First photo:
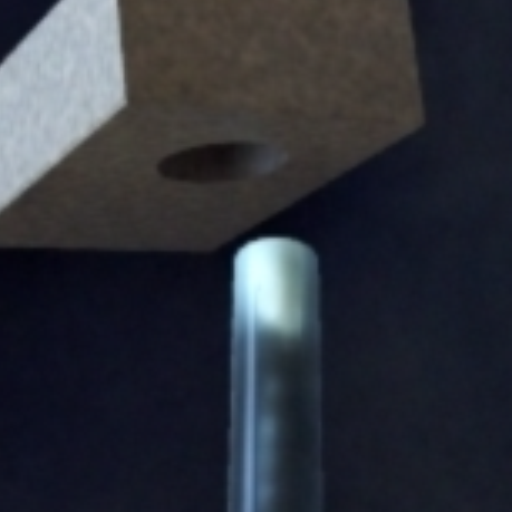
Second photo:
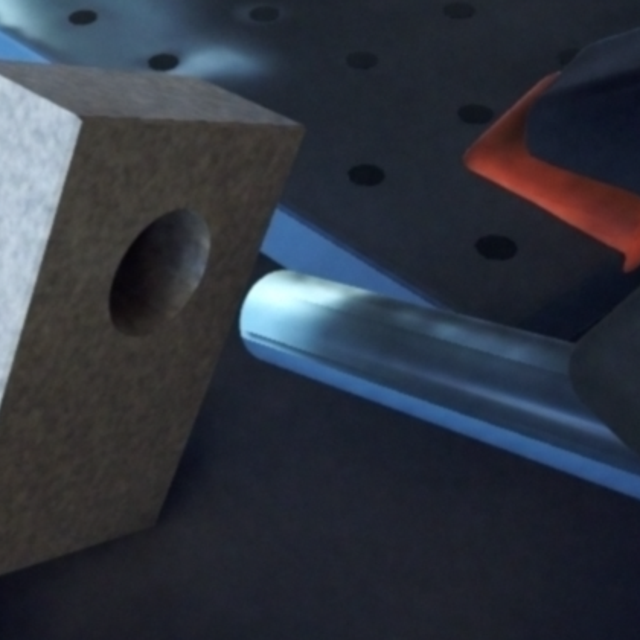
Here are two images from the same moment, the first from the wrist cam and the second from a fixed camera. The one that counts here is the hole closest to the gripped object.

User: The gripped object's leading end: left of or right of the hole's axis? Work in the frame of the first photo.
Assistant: Right
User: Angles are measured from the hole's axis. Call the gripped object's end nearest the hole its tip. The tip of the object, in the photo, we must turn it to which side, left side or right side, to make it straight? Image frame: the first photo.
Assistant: left
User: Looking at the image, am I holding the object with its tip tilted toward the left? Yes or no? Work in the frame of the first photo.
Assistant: No
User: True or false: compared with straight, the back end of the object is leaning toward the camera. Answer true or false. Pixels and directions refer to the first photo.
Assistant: true
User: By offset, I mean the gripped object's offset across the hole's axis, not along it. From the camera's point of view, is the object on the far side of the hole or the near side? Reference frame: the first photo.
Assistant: The far side
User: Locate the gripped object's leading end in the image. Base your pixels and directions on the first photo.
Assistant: [276, 259]
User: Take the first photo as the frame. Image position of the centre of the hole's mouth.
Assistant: [222, 163]
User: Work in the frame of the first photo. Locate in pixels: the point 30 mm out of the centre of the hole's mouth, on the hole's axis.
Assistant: [247, 411]
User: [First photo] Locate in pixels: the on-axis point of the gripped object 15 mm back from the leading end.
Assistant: [275, 367]
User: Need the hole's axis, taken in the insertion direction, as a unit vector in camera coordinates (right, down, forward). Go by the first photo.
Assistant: [-0.13, -0.96, 0.26]
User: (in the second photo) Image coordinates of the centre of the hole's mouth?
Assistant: [160, 274]
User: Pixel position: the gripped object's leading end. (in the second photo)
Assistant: [274, 315]
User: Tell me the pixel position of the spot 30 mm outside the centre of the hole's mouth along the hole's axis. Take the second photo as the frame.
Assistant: [383, 410]
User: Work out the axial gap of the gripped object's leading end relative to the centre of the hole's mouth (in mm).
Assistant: 12.0
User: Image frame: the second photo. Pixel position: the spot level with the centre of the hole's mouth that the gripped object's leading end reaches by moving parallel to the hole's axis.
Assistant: [194, 267]
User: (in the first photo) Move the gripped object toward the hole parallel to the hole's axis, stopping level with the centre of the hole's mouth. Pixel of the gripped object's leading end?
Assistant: [265, 164]
